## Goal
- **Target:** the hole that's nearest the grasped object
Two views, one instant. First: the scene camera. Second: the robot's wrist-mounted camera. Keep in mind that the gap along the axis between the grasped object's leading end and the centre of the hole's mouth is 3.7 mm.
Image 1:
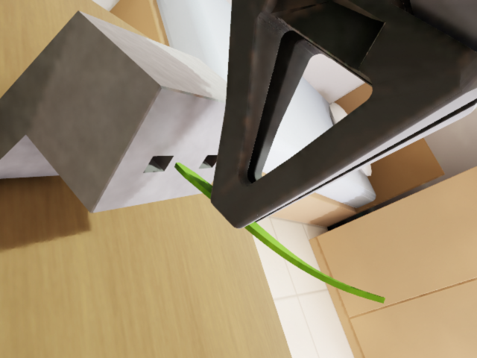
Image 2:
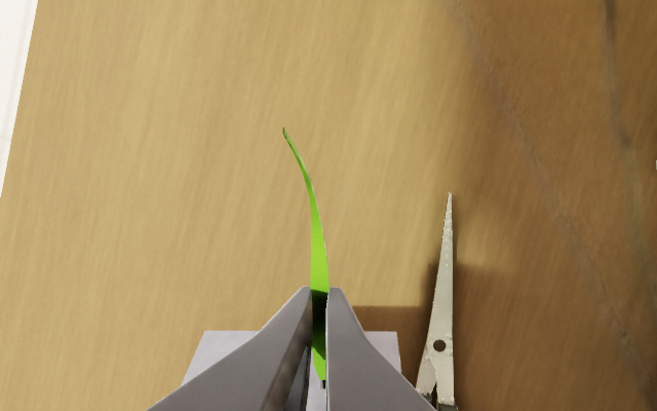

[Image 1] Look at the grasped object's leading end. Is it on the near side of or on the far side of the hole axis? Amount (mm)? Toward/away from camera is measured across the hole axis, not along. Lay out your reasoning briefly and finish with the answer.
Image 1: leading end at [176, 164], hole at [158, 164]
Image 2: leading end at [323, 376], hole at [339, 378]
Let g be the gap along the axis, d the offset away from image 1's camera, and s the offset to the right in image 1
s ≈ 4.5 mm
In image 1 it looks 4.6 mm out along the axis: 0.87 g + 0.49 d - 0.01 s = 4.6
In image 2 it looks -4.9 mm across the axis (right is positive): -0.85 d - 0.53 s = -4.9
Solving: g = 3.7 mm, d = 3.0 mm
Final answer: far side, 3.0 mm

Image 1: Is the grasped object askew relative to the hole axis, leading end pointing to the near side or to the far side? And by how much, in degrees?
far side, 4 degrees

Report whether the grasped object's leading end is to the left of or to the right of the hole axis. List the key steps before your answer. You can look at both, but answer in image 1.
Leading end at [176, 164], hole at [158, 164]
Gap along the axis ≈ 3.7 mm
Pushed straight in, it lands at [170, 158]
Its miss has a component of 12.2 px right
Scale that way ≈ 2.69 px/mm
Offset = 12.2 / 2.69 = 4.5 mm
Final answer: right

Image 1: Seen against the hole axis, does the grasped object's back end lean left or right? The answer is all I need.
right

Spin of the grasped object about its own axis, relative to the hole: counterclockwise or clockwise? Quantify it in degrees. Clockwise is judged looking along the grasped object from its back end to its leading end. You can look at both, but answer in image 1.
counterclockwise, 2 degrees

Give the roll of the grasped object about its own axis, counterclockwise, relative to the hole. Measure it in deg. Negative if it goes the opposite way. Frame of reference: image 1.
2
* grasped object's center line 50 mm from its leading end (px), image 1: [282, 247]
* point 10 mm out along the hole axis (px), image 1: [176, 181]
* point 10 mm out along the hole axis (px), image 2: [338, 355]
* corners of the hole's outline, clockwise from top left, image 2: [321, 368], [357, 369], [358, 389], [319, 388]
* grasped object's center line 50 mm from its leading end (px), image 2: [314, 249]
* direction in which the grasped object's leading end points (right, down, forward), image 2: [0.03, 0.83, 0.55]
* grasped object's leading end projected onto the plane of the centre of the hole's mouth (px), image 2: [323, 385]

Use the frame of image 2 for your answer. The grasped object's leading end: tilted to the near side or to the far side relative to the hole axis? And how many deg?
far side, 7 degrees
